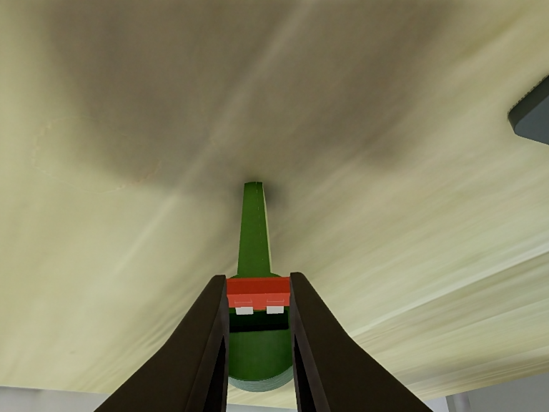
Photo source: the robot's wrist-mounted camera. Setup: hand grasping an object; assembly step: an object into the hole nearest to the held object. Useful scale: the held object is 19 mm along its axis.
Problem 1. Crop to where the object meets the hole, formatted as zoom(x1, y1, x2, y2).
zoom(190, 230, 330, 370)
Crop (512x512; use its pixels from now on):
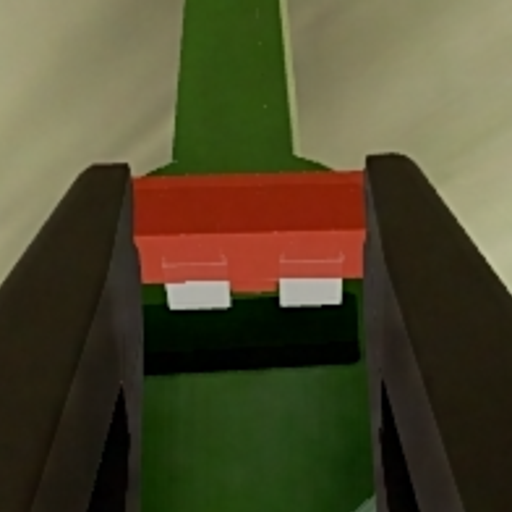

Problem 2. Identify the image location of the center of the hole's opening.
[233, 334]

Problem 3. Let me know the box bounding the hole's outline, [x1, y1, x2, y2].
[107, 291, 360, 377]

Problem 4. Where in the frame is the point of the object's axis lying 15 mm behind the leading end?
[250, 227]

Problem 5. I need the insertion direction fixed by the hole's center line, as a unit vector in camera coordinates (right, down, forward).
[0.08, 0.56, 0.83]

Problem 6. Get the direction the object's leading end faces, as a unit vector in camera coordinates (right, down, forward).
[-0.01, 0.56, 0.83]

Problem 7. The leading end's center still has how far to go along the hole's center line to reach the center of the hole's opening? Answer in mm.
1 mm

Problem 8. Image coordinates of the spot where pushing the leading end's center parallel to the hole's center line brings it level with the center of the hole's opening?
[256, 308]

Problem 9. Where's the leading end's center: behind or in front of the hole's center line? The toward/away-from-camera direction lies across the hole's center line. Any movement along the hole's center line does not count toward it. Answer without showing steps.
behind

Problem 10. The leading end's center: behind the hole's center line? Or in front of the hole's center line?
behind
